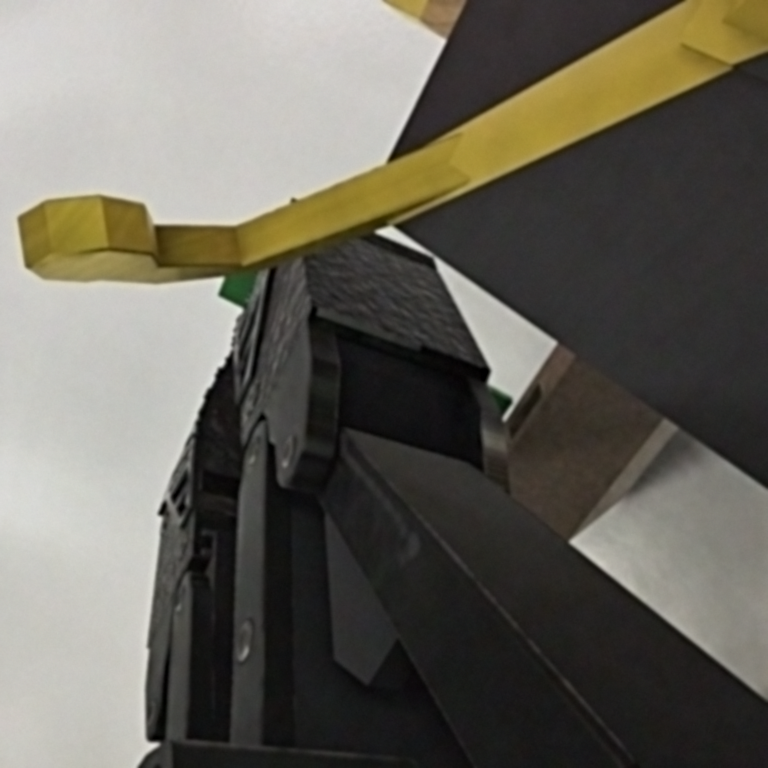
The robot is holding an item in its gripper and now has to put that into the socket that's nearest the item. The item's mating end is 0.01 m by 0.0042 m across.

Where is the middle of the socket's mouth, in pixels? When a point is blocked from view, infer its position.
(524, 411)

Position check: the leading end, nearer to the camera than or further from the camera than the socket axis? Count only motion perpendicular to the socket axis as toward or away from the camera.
Further

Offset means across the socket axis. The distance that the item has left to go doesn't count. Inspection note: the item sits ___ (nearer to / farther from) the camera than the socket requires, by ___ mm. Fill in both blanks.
Farther from, 9.4 mm

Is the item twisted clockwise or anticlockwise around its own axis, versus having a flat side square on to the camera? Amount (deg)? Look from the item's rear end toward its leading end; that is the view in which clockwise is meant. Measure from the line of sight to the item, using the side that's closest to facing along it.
24 degrees clockwise

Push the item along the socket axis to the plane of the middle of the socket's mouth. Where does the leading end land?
(509, 417)

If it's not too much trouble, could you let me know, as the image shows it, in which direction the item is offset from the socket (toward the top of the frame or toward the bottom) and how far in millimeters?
Toward the bottom of the frame, 3.1 mm

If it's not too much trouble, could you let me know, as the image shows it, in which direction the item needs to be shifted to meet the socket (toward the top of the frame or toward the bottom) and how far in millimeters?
Toward the top of the frame, 3.1 mm

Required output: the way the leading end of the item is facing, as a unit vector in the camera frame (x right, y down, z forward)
[0.89, 0.45, 0.09]

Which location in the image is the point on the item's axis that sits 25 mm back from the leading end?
(416, 369)

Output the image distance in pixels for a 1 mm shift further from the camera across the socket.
1.2

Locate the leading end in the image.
(503, 414)

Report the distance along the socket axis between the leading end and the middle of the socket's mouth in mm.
1.6 mm

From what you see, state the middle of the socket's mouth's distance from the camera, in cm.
16.4 cm

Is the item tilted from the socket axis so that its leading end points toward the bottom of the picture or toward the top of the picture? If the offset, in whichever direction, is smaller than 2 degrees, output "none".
none

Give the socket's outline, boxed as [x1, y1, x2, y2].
[507, 381, 543, 442]
